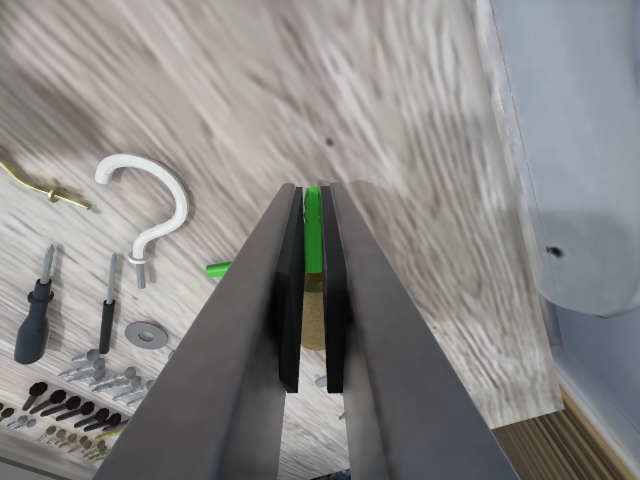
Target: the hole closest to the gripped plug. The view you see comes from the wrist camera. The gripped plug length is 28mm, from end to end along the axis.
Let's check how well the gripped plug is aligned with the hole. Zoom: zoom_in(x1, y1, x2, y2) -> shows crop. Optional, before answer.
zoom_in(230, 140, 410, 320)
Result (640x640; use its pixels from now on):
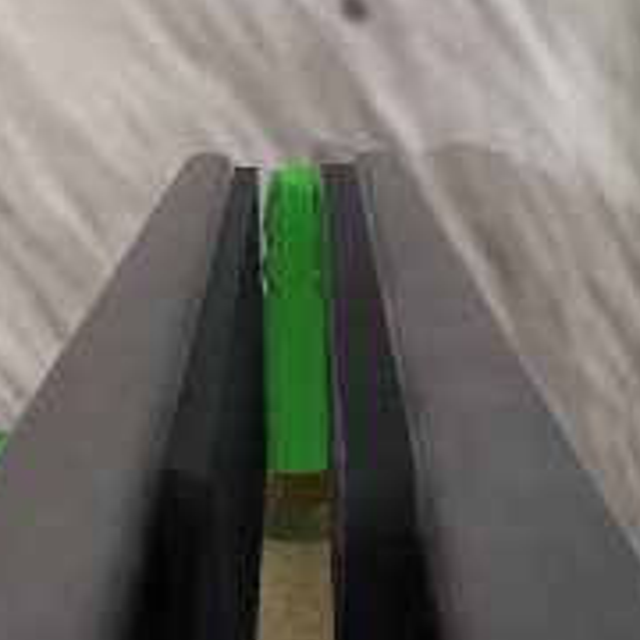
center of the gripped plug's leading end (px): [300, 464]
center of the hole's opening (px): [303, 484]
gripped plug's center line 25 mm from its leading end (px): [294, 202]
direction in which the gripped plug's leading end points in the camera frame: [0.02, 0.99, 0.16]
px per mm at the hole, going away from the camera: 6.2
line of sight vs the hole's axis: 51°
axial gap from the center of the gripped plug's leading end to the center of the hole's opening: 6.0 mm
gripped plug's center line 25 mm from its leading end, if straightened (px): [291, 225]
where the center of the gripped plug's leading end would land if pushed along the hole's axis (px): [302, 511]
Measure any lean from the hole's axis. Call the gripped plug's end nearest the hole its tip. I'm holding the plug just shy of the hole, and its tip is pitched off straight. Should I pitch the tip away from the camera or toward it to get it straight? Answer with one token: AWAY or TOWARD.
AWAY
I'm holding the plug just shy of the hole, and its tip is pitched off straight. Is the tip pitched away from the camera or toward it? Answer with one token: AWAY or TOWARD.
TOWARD
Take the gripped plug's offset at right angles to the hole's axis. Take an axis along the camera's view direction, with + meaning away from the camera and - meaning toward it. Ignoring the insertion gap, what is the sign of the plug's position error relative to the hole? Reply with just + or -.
-
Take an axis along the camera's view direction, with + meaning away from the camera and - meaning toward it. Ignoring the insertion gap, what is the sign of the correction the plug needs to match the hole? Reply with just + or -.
+
